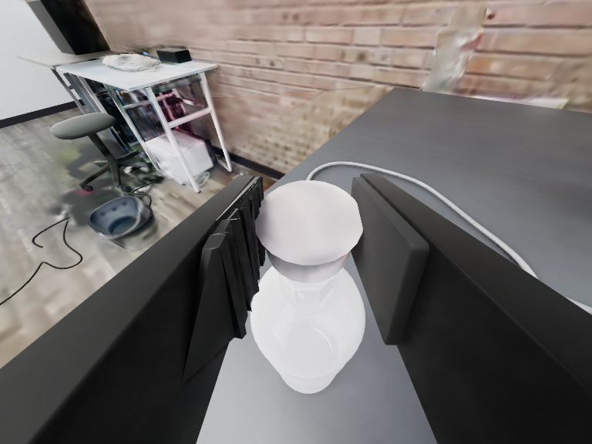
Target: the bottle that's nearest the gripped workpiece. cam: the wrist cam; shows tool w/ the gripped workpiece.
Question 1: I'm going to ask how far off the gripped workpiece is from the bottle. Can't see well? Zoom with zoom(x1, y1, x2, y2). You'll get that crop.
zoom(230, 170, 370, 310)
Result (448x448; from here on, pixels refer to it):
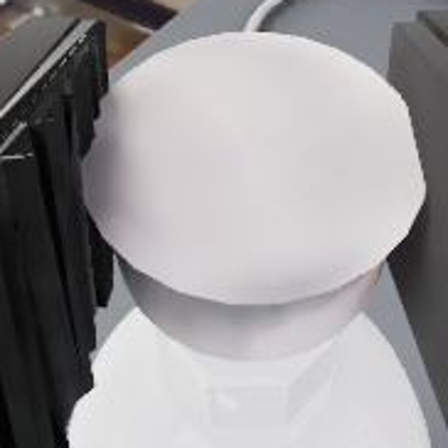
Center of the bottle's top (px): (245, 300)
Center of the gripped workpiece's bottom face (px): (249, 234)
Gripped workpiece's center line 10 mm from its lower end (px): (249, 185)
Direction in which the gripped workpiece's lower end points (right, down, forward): [0.03, 0.62, 0.79]
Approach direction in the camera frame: [0.04, 0.68, 0.74]
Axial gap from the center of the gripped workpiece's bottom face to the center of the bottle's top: 15.5 mm
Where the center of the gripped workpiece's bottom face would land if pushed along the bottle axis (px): (249, 302)
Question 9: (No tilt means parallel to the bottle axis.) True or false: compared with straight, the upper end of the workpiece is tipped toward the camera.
True
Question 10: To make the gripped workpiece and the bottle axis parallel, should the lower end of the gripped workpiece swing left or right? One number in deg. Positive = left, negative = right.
-1
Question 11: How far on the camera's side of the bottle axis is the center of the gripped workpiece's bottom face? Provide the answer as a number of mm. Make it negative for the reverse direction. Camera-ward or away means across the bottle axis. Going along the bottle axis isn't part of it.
0.4
